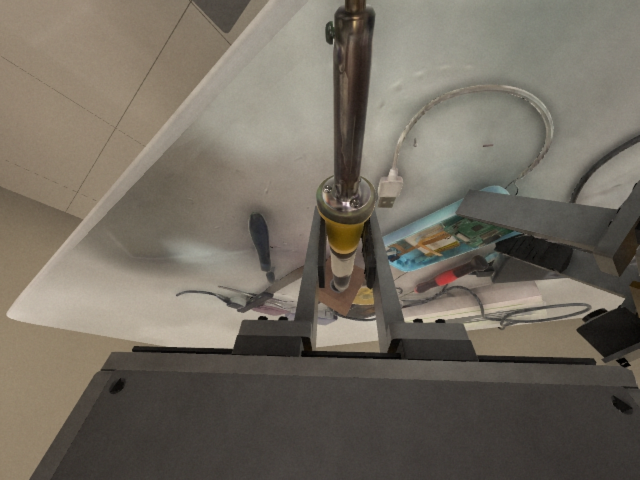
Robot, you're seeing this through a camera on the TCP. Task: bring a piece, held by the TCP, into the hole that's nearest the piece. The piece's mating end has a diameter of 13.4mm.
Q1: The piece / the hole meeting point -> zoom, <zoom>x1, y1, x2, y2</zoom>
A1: <zoom>280, 230, 380, 330</zoom>
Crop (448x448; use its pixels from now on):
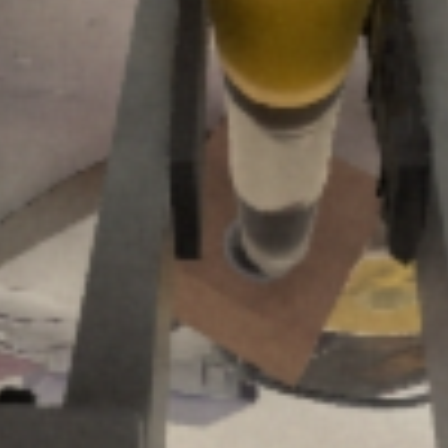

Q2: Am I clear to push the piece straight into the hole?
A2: Not yet. Swing the piece's tail end 6.0° right and 2.4° to the far side, pivoting on its leading end. Move the piece 4 mm left and 8 mm to the far side. Then push it straight in.

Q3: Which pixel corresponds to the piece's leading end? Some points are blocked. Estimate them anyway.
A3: (274, 263)

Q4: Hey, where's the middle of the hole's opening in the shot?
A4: (260, 245)

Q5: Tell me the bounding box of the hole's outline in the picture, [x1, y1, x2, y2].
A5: [229, 217, 291, 275]

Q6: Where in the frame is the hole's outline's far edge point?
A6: (269, 218)

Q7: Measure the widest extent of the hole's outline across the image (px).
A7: 63 px

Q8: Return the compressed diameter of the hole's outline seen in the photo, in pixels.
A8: 58 px

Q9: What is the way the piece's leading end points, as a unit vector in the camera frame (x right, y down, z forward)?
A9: [0.05, 0.54, 0.84]

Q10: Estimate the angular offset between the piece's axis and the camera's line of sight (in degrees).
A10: 21.6°

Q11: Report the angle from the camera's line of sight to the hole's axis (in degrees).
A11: 23.9°

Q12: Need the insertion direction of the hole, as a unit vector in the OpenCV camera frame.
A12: [-0.06, 0.54, 0.84]

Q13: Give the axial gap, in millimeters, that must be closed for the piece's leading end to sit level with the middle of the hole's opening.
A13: 11 mm

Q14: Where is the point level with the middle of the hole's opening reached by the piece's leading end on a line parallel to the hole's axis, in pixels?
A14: (268, 281)
